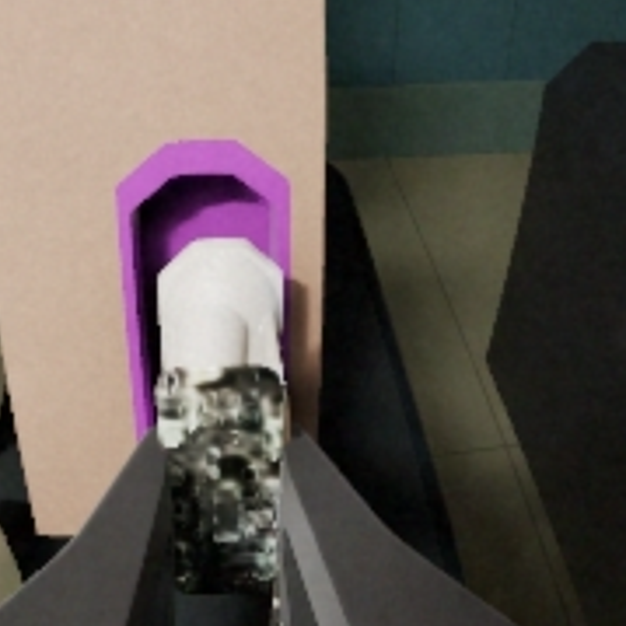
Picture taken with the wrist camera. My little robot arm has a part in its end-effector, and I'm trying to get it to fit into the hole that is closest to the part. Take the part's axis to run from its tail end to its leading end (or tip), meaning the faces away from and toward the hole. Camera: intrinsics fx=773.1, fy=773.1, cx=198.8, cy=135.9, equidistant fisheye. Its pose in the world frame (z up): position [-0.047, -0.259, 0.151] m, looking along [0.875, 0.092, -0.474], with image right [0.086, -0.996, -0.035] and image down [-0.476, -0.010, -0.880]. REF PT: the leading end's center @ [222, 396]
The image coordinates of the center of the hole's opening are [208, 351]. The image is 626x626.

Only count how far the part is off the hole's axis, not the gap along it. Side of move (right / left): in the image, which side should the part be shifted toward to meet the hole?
Left

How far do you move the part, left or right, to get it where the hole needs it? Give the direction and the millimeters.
1.8 mm left

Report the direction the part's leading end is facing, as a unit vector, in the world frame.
[0.98, 0.09, -0.15]

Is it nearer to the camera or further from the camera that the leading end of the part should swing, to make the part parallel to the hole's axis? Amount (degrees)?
5 deg further

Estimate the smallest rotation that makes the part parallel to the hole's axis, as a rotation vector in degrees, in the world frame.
[0, 5, 0]

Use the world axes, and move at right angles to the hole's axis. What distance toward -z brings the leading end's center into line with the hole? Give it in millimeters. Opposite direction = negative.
-3.2

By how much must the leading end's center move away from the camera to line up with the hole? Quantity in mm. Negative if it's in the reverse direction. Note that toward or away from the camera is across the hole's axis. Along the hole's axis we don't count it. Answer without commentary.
-3.3

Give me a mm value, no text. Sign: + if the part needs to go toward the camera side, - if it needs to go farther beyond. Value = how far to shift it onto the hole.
3.3

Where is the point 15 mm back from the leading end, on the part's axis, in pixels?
[225, 462]

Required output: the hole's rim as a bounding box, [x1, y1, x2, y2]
[131, 173, 278, 491]

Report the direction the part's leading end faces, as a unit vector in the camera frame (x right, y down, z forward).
[0.00, -0.34, 0.94]

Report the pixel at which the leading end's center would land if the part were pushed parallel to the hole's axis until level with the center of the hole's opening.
[220, 367]
